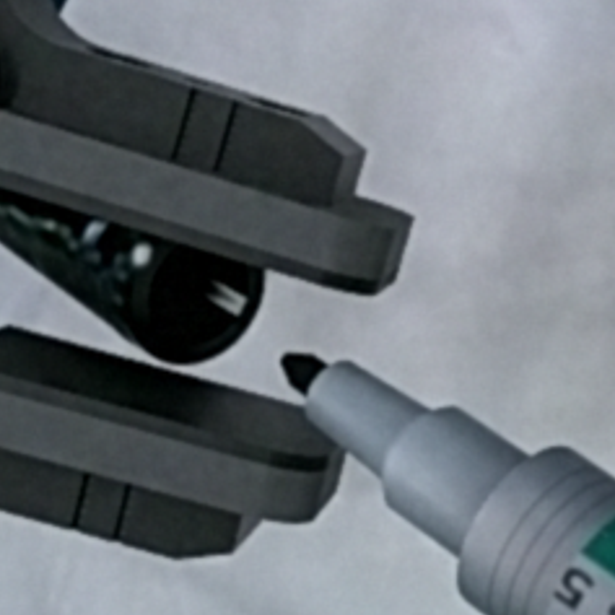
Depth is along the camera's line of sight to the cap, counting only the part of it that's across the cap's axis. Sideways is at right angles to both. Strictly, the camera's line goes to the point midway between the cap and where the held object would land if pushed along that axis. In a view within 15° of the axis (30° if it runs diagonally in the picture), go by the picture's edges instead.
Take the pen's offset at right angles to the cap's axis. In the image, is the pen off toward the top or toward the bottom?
Bottom
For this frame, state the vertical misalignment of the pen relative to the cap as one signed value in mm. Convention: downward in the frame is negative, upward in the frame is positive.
-1.7 mm
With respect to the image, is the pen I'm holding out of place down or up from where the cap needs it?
down
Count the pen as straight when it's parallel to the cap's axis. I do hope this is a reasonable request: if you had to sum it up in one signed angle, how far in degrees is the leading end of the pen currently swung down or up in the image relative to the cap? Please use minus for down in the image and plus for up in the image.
+5°
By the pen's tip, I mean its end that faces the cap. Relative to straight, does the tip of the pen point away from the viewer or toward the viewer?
toward
